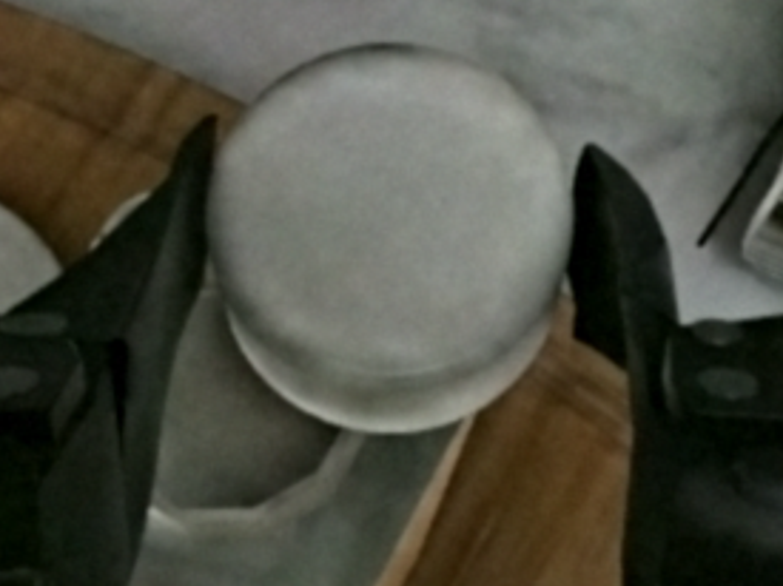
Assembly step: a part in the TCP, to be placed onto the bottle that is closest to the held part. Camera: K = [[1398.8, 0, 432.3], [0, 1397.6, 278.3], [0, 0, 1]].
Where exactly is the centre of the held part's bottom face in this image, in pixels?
x=392, y=268
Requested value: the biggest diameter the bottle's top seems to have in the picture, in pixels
299
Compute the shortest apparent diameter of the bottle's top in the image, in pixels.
281
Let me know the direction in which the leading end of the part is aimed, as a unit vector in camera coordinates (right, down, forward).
[-0.03, 0.31, 0.95]
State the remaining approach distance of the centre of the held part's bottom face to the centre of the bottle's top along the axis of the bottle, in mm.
3.9 mm
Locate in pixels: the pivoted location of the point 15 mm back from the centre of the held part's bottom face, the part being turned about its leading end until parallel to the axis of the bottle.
x=394, y=228
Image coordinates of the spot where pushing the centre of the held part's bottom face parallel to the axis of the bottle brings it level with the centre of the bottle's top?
x=391, y=278
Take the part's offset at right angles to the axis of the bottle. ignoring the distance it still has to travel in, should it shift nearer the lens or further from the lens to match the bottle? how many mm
nearer the lens, 9.2 mm
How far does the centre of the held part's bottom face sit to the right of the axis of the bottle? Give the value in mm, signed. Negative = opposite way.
23.2
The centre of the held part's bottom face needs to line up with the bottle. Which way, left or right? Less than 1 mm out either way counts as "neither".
left
